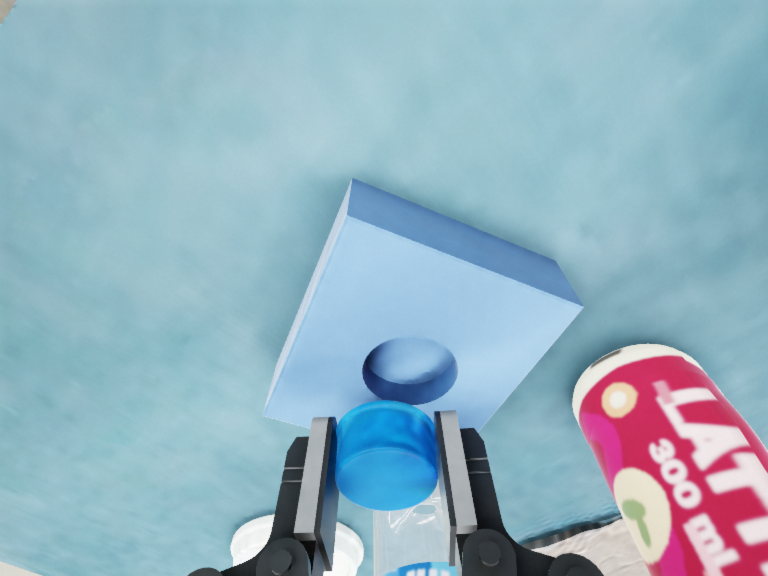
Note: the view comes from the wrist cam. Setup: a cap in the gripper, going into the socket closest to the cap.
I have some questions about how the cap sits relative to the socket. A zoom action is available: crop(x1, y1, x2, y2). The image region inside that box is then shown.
crop(240, 270, 480, 510)
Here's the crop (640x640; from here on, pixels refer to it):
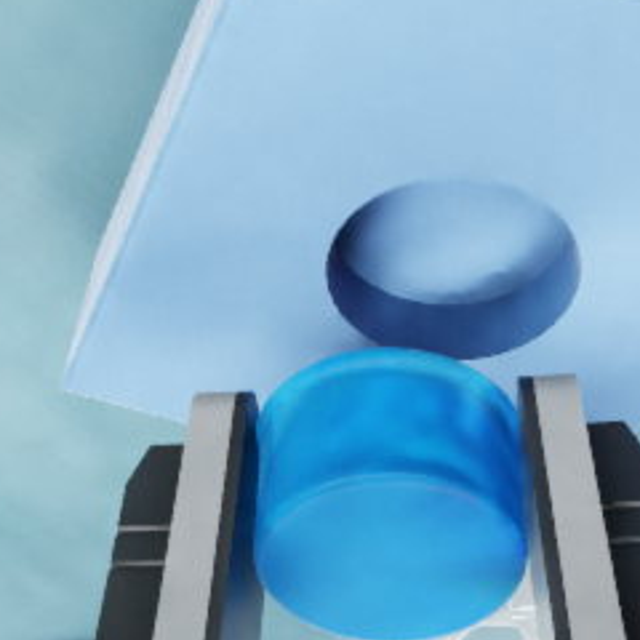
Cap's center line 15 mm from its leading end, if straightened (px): x=390, y=549
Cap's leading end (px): x=389, y=437
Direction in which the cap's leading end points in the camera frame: [-0.01, -0.54, 0.84]
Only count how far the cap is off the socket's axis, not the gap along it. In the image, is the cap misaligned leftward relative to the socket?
Yes
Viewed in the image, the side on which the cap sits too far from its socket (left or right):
Left
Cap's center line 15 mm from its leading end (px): x=391, y=547
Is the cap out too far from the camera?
Yes
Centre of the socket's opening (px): x=453, y=274
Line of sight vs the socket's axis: 45°
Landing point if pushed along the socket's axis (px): x=388, y=311
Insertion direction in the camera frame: [0.00, -0.56, 0.83]
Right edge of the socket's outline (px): x=582, y=270
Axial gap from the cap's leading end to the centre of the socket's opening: 20.8 mm
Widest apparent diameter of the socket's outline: 255 px
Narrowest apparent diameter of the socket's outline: 183 px
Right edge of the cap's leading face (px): x=524, y=432
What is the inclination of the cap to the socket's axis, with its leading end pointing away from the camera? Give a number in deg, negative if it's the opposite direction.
1
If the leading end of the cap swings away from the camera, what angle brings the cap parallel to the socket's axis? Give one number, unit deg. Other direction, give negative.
-1
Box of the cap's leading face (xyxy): [255, 342, 524, 521]
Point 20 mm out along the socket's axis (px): x=461, y=394
